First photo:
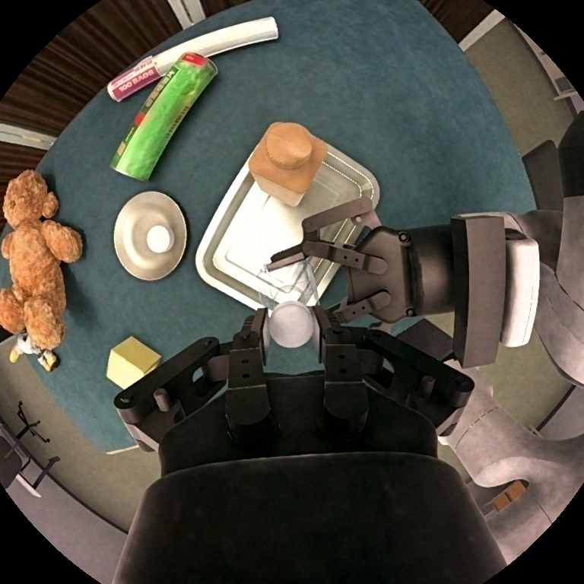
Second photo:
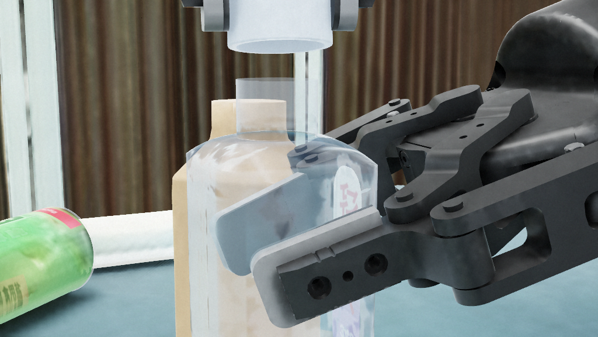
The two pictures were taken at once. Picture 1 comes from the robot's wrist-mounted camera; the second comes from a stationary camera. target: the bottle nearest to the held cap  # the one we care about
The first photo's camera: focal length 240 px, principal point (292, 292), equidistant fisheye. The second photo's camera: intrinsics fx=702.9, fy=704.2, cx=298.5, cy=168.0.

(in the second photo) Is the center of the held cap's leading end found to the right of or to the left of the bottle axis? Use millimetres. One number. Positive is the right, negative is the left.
1
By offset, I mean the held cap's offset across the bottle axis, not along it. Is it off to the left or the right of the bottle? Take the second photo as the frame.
right
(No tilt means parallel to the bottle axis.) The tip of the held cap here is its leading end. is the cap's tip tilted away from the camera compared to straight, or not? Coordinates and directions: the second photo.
no
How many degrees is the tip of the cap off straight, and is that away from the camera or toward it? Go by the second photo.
8°, toward the camera
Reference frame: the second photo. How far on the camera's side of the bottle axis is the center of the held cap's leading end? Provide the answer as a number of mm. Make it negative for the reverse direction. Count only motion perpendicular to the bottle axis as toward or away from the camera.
8
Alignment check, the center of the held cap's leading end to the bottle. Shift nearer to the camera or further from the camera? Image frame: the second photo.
Further
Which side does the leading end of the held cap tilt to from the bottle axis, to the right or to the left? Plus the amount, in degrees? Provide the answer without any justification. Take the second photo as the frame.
Right, 1 deg
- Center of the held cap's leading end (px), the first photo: (290, 321)
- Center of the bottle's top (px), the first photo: (289, 299)
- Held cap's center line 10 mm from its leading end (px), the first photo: (291, 324)
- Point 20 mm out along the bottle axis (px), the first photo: (290, 307)
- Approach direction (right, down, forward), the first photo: [-0.04, -0.26, 0.97]
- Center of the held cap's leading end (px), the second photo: (280, 46)
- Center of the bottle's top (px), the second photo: (276, 135)
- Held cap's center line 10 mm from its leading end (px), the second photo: (279, 10)
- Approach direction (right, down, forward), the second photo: [0.00, 0.99, 0.17]
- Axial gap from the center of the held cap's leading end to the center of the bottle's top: 26 mm
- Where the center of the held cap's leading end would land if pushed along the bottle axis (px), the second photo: (280, 138)
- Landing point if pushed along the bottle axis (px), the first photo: (289, 308)
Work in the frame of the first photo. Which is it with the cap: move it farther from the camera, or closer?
Move it closer to the camera, 8 mm.
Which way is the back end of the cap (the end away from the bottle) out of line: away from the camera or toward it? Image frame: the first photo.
Toward it
